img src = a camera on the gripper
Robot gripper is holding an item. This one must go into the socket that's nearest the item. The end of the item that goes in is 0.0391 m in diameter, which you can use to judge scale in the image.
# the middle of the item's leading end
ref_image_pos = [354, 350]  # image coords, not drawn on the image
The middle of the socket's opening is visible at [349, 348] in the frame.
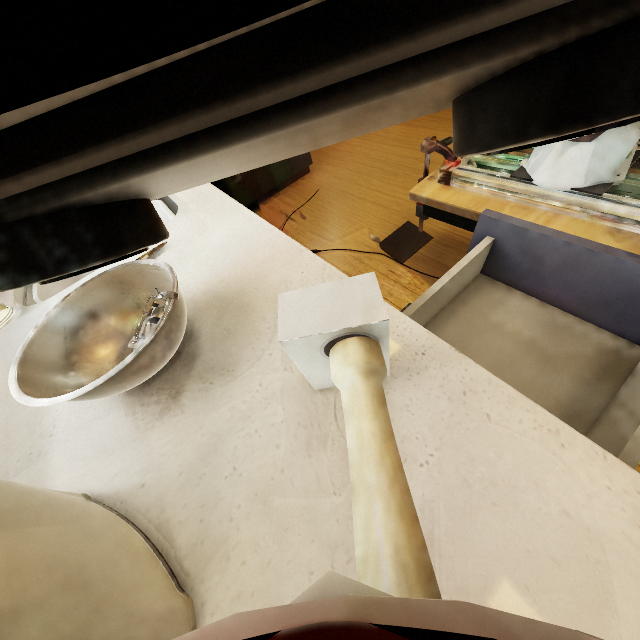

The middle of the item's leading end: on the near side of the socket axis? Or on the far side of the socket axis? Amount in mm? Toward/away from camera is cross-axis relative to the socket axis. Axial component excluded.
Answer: Near side, 2.1 mm

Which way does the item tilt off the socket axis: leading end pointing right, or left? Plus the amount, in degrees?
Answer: Right, 1°

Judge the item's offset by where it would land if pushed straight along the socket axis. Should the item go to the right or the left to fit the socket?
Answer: It should go to the left.

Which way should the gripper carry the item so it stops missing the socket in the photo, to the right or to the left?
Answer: It should carry it to the left.

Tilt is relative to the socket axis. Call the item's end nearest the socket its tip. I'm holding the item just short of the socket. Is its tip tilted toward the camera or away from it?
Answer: Away from the camera.

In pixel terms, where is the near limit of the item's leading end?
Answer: [352, 335]

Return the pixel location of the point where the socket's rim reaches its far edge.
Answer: [351, 359]

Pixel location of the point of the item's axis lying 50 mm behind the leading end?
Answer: [367, 418]

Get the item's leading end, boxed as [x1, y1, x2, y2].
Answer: [329, 335, 380, 363]

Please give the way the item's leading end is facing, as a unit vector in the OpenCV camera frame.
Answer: [-0.06, -0.76, 0.65]

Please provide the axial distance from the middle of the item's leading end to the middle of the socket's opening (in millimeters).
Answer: 3.7 mm

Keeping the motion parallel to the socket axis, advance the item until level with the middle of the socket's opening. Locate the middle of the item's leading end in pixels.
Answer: [354, 345]

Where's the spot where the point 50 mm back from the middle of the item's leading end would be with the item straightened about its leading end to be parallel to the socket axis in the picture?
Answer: [368, 420]

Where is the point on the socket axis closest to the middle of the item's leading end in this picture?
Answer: [350, 352]
